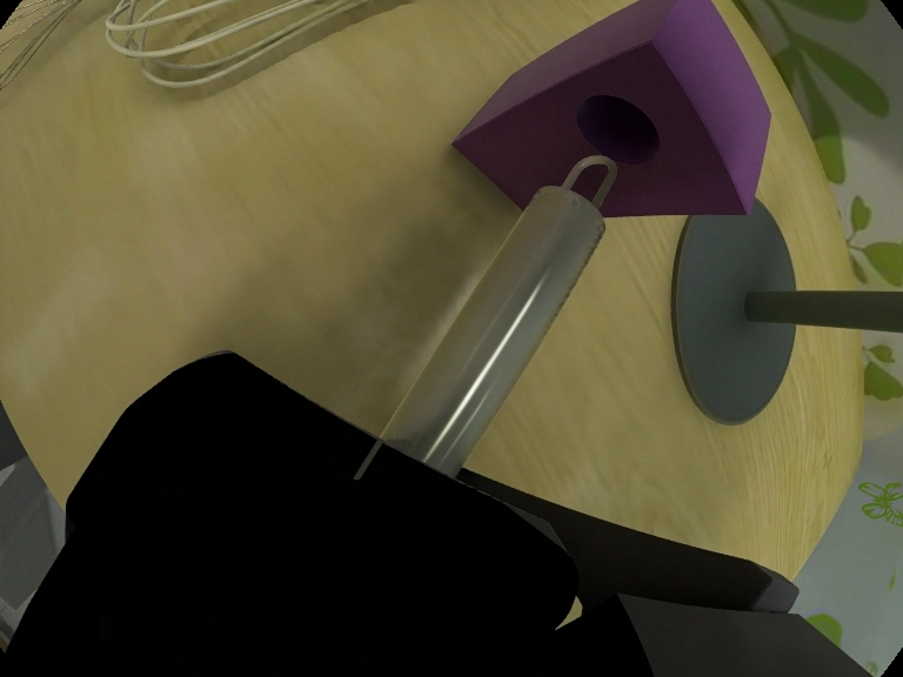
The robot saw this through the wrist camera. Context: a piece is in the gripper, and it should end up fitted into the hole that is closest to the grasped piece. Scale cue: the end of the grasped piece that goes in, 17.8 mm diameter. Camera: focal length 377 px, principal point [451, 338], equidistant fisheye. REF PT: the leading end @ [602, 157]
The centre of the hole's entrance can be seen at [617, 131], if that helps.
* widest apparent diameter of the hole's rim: 91 px
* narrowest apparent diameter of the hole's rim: 58 px
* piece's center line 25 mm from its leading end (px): [558, 233]
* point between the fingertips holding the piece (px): [389, 467]
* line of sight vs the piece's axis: 51.8 degrees
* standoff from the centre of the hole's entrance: 3 mm
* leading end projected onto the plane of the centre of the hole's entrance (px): [606, 150]
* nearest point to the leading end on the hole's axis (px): [613, 138]
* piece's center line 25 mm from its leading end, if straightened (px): [557, 231]

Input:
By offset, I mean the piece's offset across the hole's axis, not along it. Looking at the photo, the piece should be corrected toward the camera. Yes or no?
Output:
Yes

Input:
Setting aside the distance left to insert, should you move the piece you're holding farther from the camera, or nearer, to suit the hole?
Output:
Nearer

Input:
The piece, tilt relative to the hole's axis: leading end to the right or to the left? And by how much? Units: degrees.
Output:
1.0 degrees left

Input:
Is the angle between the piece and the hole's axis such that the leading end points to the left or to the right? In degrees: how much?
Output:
1.0 degrees left
